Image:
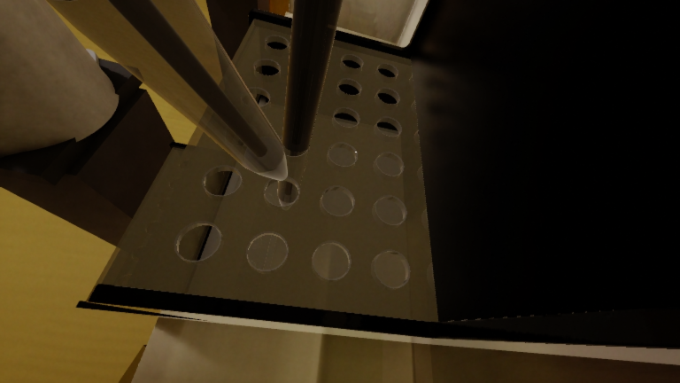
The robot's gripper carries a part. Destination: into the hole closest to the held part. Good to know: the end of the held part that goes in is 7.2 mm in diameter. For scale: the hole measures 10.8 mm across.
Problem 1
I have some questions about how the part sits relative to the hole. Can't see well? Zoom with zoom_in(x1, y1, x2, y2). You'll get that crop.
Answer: zoom_in(200, 80, 340, 220)
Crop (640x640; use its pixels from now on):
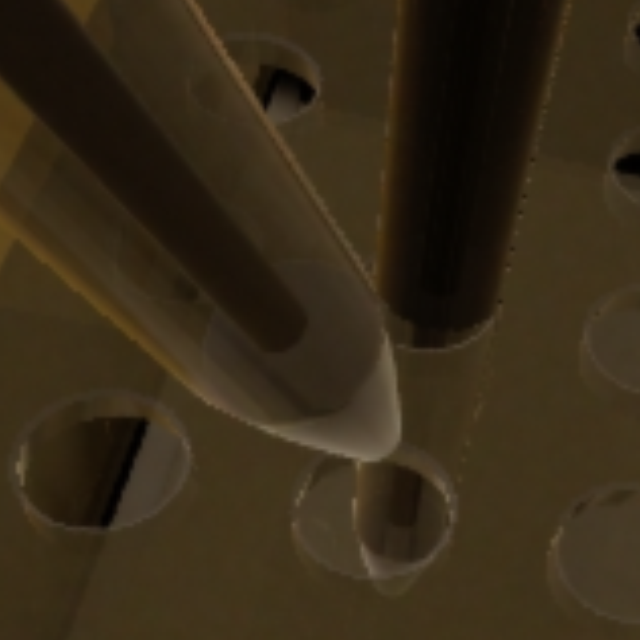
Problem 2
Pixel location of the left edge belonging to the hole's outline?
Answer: (295, 504)
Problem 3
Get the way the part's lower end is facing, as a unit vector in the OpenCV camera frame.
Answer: [0.07, 0.28, 0.96]
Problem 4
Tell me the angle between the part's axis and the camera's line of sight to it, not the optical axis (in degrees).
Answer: 26°
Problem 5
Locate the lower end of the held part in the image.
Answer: (377, 439)
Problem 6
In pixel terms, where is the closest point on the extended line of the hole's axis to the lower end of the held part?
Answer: (376, 433)
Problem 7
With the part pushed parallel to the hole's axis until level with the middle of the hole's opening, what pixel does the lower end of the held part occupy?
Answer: (375, 511)
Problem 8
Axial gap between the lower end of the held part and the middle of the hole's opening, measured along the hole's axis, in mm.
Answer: 9.9 mm
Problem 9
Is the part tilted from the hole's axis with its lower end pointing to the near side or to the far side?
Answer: Far side
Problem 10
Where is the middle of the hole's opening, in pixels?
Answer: (374, 506)
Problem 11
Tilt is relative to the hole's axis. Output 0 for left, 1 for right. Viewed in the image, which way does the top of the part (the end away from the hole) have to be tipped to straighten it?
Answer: 1
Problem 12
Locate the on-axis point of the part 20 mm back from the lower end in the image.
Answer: (254, 298)
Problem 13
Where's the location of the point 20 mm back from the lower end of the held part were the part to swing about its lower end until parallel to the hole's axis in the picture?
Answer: (383, 226)
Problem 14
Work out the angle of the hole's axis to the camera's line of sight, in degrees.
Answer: 29°
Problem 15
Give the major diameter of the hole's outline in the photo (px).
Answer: 154 px
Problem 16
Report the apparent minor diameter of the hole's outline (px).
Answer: 131 px
